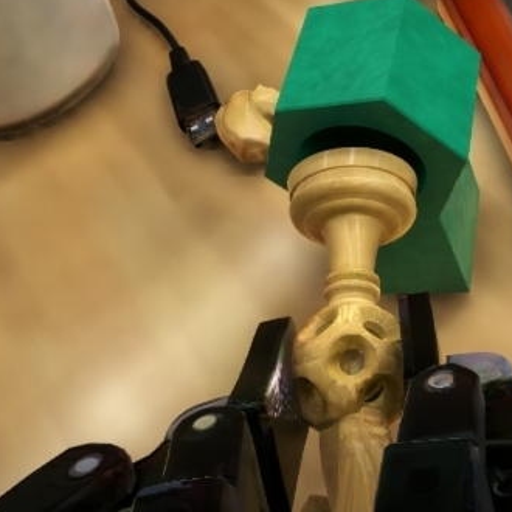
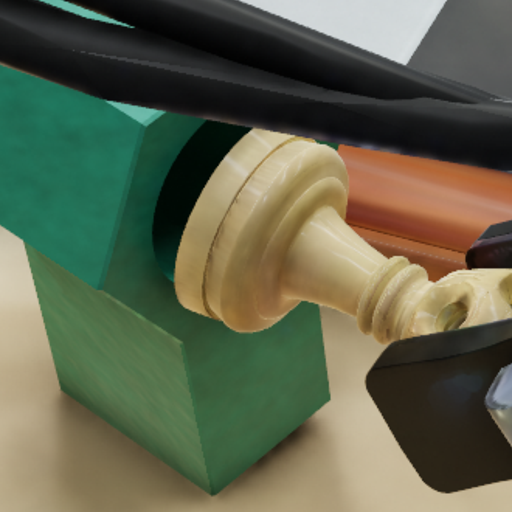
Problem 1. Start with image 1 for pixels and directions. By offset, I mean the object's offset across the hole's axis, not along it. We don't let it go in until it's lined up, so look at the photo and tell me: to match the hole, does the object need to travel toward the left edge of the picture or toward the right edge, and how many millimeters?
Toward the right edge, 1.3 mm
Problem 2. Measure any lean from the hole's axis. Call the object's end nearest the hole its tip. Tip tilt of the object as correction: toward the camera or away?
As correction, the tip should be tilted 3° away from the camera.
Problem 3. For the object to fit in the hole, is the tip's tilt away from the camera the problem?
No
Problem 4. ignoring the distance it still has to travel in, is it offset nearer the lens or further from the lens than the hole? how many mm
further from the lens, 2.2 mm
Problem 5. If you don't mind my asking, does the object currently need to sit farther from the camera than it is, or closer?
closer
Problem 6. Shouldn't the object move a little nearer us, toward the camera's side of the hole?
Yes
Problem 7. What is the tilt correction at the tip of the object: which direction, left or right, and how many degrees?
Right, 12°
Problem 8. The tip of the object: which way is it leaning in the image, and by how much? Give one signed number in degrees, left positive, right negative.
12°
